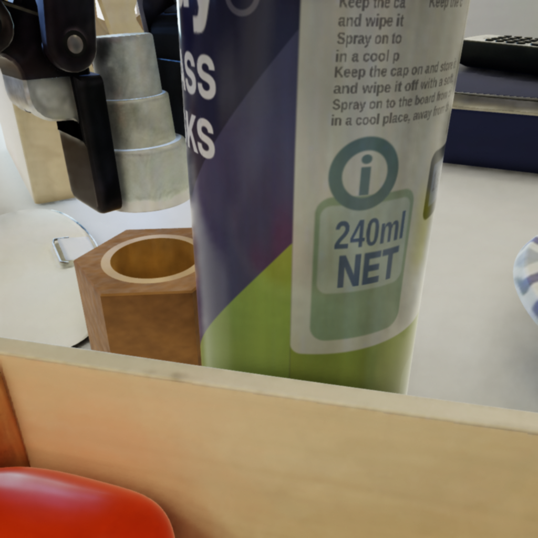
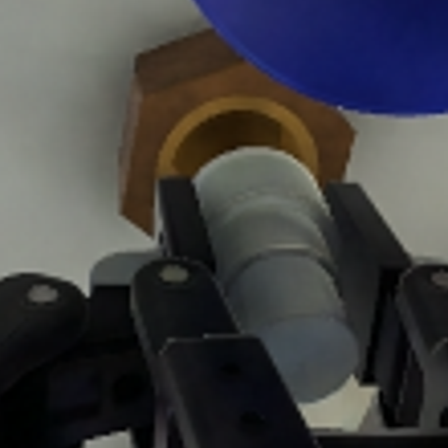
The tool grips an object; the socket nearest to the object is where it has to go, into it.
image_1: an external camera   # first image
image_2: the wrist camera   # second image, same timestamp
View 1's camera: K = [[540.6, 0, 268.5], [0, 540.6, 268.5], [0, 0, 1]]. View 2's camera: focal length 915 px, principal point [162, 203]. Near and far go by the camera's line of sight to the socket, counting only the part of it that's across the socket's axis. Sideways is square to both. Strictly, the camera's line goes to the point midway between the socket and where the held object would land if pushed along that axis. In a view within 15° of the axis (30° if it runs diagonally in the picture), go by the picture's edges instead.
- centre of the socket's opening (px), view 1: [155, 256]
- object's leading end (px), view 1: [149, 197]
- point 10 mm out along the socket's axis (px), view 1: [152, 229]
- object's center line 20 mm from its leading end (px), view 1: [139, 133]
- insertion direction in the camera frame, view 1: [0.00, 0.88, 0.48]
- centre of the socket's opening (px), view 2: [237, 175]
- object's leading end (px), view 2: [250, 212]
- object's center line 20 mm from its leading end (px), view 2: [267, 264]
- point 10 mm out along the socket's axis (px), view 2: [243, 192]
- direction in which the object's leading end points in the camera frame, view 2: [-0.07, -0.45, 0.89]
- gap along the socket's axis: 20.8 mm
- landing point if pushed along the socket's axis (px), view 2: [236, 173]
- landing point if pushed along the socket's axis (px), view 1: [156, 257]
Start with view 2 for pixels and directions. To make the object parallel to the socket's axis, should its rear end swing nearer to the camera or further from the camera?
nearer
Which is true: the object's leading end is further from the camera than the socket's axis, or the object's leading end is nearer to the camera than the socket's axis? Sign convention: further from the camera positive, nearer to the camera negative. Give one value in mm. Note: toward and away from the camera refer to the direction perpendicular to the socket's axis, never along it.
-0.5
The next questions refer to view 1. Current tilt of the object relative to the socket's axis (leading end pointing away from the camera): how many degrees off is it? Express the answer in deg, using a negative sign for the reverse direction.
-3
